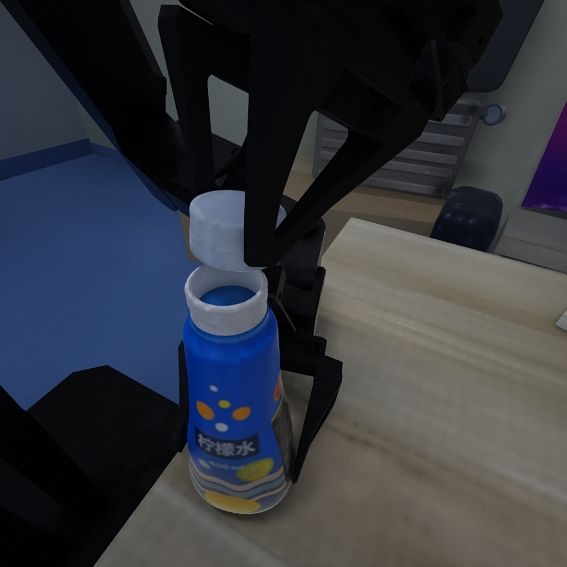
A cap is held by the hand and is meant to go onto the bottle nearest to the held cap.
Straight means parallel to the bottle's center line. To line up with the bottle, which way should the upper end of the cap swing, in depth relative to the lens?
Toward the lens

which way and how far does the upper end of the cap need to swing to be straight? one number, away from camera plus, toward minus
-4.2°

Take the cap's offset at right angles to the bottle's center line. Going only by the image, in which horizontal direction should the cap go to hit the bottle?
Leftward

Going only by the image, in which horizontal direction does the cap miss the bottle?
Rightward

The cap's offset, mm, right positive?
5.5 mm

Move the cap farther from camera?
No

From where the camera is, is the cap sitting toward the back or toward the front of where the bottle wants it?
back

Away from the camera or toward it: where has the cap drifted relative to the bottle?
Away from it

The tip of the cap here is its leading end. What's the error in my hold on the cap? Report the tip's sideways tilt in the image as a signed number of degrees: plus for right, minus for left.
-7.1°

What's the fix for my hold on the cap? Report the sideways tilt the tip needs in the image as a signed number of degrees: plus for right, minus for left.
7.1°

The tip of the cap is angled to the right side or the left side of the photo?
It is angled to the left side.
